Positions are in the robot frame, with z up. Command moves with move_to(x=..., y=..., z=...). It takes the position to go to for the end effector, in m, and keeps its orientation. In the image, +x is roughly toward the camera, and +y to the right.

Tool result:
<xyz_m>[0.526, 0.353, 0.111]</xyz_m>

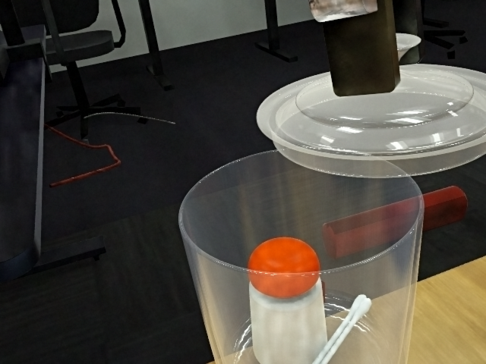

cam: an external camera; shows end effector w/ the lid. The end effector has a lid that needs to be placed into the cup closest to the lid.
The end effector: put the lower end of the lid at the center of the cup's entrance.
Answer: move_to(x=0.545, y=0.318, z=0.094)
